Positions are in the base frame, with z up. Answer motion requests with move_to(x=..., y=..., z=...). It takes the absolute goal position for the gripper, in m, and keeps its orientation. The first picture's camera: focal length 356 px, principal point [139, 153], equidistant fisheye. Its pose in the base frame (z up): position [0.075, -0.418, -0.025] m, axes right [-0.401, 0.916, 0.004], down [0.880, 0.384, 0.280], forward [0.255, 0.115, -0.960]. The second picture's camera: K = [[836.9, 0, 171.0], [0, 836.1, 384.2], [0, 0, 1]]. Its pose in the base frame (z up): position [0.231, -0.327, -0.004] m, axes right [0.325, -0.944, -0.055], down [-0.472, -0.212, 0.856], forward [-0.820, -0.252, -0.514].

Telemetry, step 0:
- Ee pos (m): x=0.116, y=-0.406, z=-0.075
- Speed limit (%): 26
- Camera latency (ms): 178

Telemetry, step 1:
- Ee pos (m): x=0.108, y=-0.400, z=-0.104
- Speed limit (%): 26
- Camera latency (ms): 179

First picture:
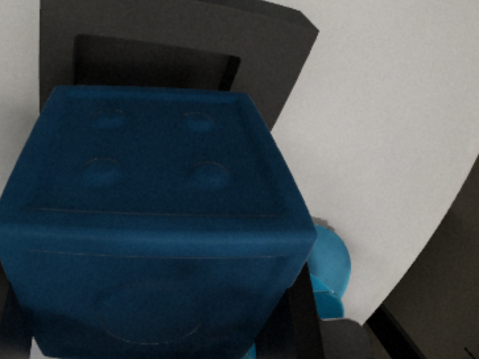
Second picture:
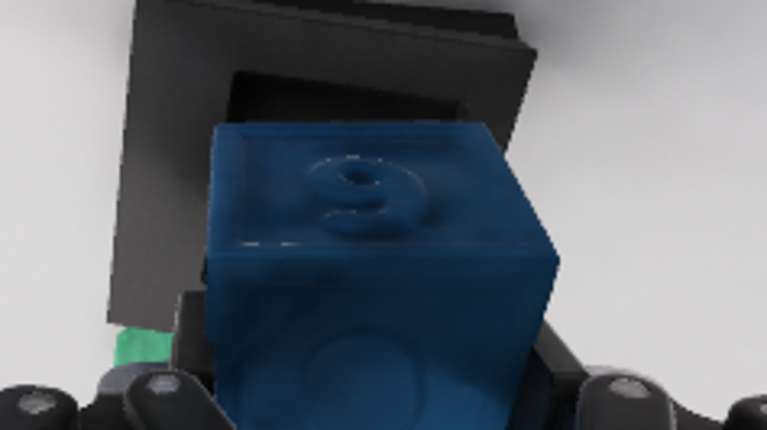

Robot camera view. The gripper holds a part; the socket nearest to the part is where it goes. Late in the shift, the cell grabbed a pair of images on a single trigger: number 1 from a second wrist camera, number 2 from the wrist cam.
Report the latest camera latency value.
179 ms

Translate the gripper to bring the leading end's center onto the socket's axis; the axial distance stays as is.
move_to(x=0.108, y=-0.400, z=-0.104)

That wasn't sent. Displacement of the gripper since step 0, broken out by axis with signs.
x=-0.008, y=0.006, z=-0.029

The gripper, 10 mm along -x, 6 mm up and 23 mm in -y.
move_to(x=0.098, y=-0.423, z=-0.098)
